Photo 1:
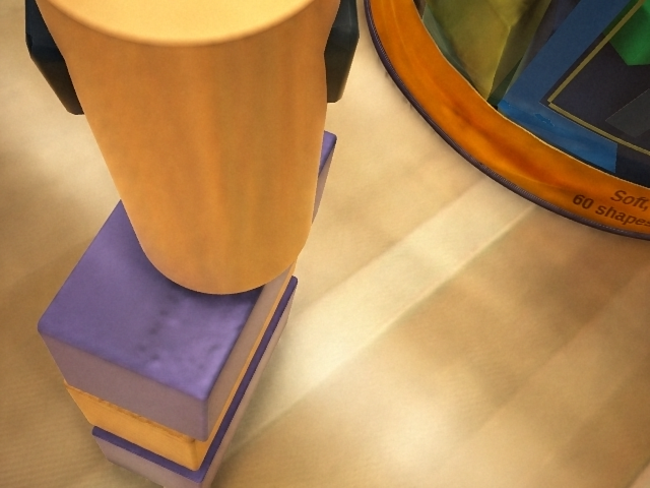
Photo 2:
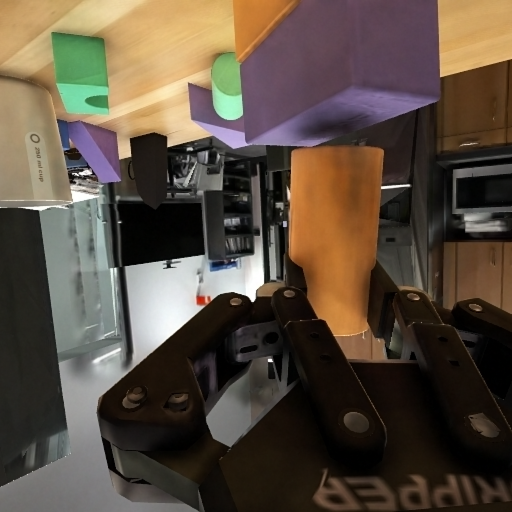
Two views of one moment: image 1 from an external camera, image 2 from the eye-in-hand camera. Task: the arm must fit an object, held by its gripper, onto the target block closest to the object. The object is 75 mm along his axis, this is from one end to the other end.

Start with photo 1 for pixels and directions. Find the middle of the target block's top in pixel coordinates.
(203, 218)

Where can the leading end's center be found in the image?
(225, 211)

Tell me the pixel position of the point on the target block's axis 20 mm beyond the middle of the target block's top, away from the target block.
(202, 166)

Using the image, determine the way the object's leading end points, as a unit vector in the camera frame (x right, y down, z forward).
[-0.08, 0.41, 0.91]

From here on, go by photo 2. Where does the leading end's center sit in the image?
(336, 150)

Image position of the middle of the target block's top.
(326, 126)

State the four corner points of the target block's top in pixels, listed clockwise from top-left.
(244, 144), (353, 88), (442, 100), (311, 147)

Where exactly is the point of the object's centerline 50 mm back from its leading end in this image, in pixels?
(330, 265)

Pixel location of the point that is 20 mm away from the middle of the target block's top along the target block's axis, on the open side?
(328, 176)

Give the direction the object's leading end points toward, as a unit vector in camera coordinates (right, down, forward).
[0.01, -0.98, -0.18]

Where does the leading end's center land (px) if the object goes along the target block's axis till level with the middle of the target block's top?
(335, 128)

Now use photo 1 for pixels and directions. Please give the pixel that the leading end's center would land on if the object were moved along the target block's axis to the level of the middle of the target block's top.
(224, 232)

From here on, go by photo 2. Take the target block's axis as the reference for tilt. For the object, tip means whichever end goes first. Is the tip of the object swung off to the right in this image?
Yes.

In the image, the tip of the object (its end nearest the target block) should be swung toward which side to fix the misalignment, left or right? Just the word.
left

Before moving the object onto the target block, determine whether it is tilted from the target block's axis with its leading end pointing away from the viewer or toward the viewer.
Toward

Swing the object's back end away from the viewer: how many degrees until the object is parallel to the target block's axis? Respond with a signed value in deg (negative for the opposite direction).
-4

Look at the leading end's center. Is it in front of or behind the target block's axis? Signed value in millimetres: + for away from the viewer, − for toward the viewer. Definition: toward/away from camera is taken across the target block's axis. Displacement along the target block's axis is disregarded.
4.9

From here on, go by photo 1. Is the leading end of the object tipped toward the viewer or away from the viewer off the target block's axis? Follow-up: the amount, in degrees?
Away, 5°

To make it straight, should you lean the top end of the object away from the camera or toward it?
away
